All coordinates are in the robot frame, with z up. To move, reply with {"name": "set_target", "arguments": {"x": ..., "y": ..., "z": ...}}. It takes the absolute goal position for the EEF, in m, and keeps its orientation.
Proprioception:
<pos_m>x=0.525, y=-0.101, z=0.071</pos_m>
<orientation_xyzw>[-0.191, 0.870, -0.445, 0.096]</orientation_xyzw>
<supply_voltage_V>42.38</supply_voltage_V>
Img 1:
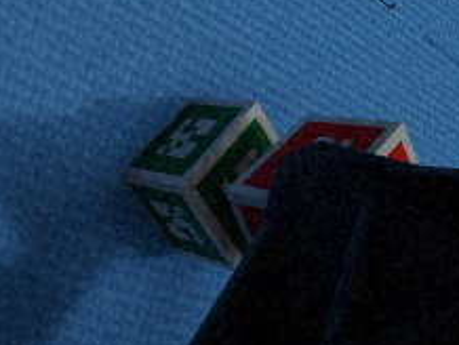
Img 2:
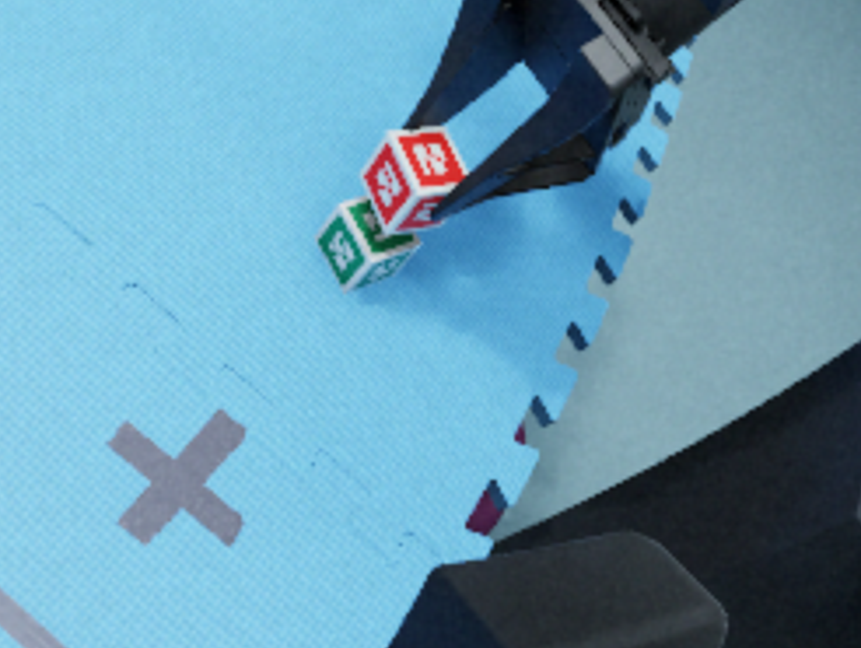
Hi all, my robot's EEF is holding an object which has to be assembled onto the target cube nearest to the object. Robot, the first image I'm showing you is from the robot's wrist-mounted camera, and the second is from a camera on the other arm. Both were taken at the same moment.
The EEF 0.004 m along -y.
{"name": "set_target", "arguments": {"x": 0.525, "y": -0.105, "z": 0.071}}
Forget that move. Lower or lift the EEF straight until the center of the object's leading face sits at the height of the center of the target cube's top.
{"name": "set_target", "arguments": {"x": 0.525, "y": -0.101, "z": 0.053}}
